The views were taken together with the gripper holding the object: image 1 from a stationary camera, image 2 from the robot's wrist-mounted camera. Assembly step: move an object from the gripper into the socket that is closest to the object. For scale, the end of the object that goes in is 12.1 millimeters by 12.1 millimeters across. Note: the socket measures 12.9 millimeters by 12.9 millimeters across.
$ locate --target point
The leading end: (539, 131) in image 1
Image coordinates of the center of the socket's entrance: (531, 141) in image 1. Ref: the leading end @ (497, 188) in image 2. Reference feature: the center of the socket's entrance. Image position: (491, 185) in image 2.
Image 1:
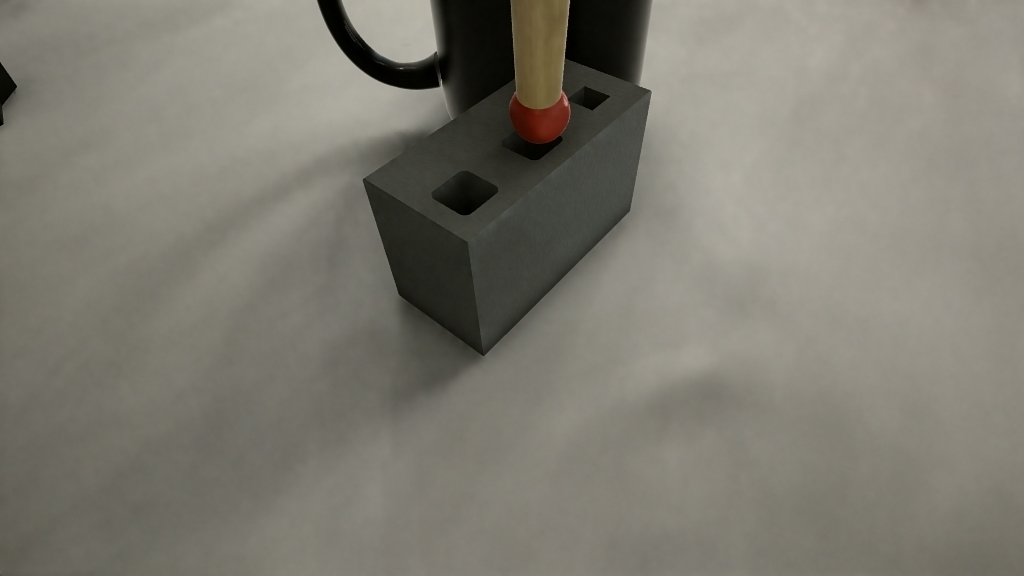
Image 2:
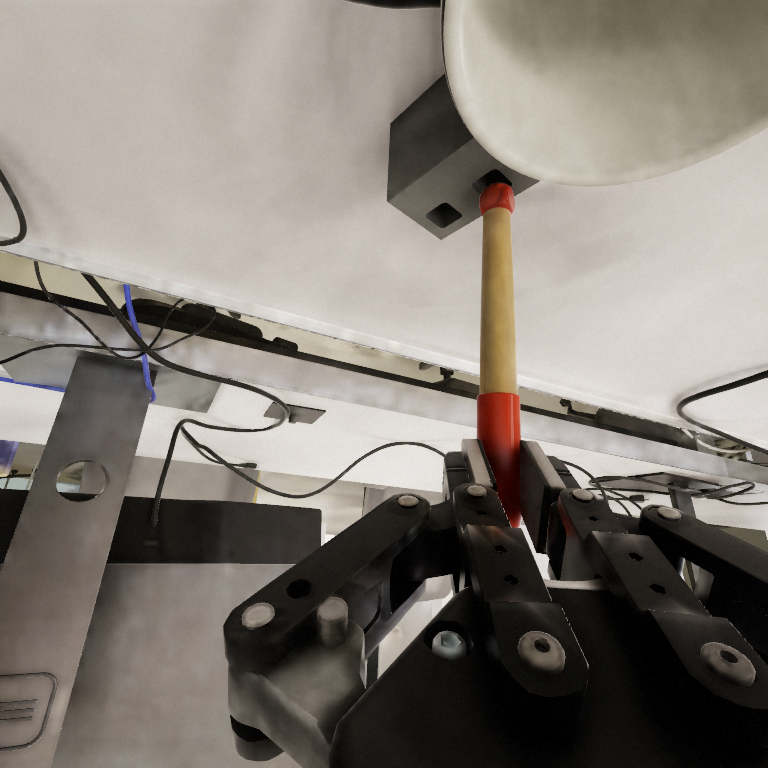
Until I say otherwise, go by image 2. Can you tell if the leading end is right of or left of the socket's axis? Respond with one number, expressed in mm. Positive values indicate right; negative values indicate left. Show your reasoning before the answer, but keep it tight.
Leading end at (497, 188), socket at (491, 185)
Gap along the axis ≈ 2.4 mm
Pushed straight in, it lands at (496, 184)
Its miss has a component of 5.1 px right
Scale that way ≈ 2.52 px/mm
Offset = 5.1 / 2.52 = 2.0 mm
Answer: 2.0

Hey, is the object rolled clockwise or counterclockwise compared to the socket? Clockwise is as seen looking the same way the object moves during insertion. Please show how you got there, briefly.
Across its leading end, its midline runs from (483, 193) to (511, 184)
Matched to the socket, that would run from (485, 194) to (509, 182)
So it's rolled about 14° clockwise
Answer: Clockwise

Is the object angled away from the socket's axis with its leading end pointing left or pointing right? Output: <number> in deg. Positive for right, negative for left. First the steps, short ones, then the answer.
Leading end at (497, 188)
50 mm back along its center line: (497, 303)
If it were straight, that would be at (503, 294)
The difference has a component of 6.4 px left
At about 2.73 px/mm, that's 6.4 / 2.73 = 2.3 mm
Its back end leans asin(2.3 / 50) = 3° that way, so its leading end points right
Answer: 3

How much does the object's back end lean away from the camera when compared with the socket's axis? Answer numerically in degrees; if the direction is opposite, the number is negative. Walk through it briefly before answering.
Leading end at (497, 188)
50 mm back along its center line: (497, 303)
If it were straight, that would be at (503, 294)
The difference has a component of 9.9 px farther from the camera
At about 1.37 px/mm, that's 9.9 / 1.37 = 7.2 mm
Its back end leans asin(7.2 / 50) = 8° that way, so its leading end points closer to the camera
Answer: 8
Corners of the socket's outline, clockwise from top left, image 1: (497, 143), (528, 121), (566, 138), (535, 162)
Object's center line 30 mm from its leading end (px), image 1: (540, 24)
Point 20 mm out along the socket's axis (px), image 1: (531, 69)
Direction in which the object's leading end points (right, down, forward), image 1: [0.03, 0.51, 0.86]
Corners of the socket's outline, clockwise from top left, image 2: (469, 185), (496, 167), (514, 185), (487, 201)
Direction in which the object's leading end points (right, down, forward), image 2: [0.05, -0.98, 0.21]
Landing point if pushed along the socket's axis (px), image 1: (539, 139)

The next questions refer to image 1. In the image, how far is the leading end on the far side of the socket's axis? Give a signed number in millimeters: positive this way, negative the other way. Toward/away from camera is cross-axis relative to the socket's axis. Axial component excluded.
0.6
